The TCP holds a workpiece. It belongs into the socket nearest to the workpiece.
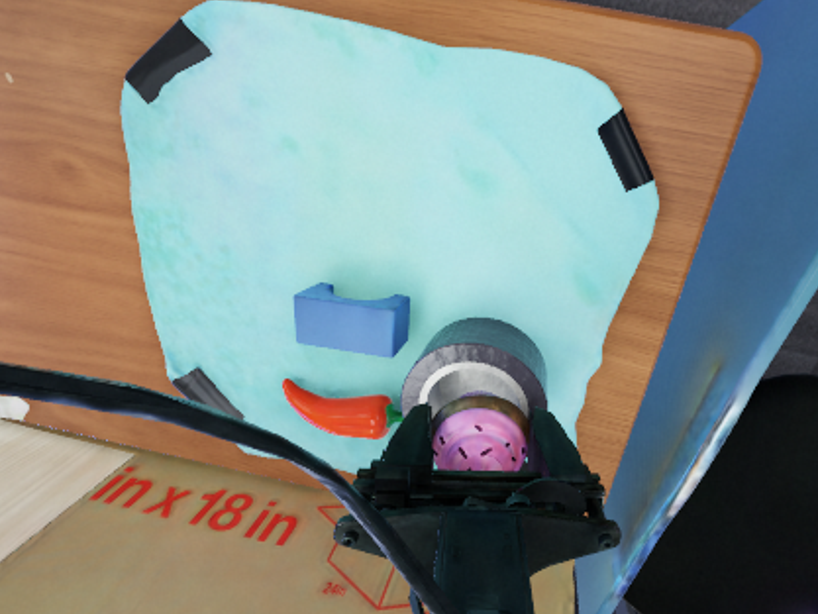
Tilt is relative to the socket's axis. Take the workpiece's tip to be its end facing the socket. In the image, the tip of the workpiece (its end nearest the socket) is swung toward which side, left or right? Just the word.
left
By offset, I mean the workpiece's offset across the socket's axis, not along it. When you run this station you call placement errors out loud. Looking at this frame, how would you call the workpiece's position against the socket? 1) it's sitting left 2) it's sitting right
2
